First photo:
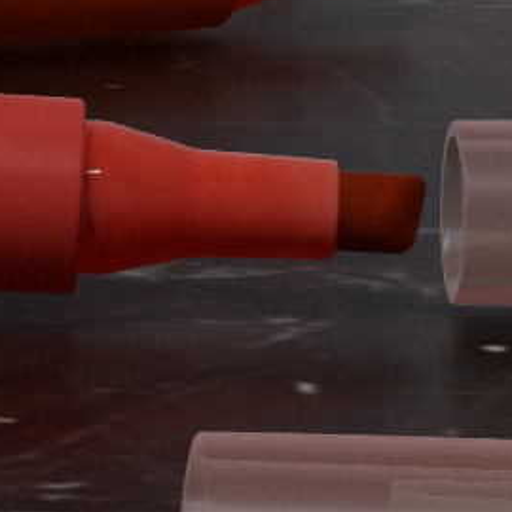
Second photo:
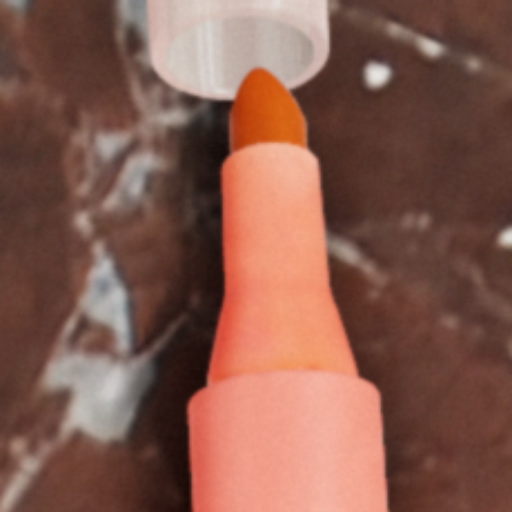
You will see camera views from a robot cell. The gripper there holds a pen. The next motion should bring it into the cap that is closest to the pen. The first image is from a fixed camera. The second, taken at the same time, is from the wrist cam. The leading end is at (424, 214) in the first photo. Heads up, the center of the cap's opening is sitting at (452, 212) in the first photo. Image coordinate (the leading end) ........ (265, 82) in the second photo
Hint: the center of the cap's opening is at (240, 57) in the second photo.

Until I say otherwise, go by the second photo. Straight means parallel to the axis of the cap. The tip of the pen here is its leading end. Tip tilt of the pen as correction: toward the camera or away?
As correction, the tip should be tilted 3° toward the camera.
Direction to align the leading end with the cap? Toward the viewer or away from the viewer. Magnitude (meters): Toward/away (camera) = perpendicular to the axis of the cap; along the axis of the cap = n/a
Away, 0.0002 m
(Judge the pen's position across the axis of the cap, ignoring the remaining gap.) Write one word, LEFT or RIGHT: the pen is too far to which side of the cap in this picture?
RIGHT
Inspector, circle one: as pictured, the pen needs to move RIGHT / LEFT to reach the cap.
Left
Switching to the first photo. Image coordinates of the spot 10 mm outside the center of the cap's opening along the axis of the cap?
(322, 212)
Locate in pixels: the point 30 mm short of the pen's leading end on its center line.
(27, 193)
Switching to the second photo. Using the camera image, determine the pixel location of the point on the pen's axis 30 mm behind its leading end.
(286, 448)
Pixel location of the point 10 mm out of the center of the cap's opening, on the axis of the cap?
(247, 178)
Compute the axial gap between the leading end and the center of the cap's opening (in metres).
0.0024 m
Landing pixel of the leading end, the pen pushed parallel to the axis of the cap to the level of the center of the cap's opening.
(263, 54)
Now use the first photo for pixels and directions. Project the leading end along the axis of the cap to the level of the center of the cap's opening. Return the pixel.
(455, 215)
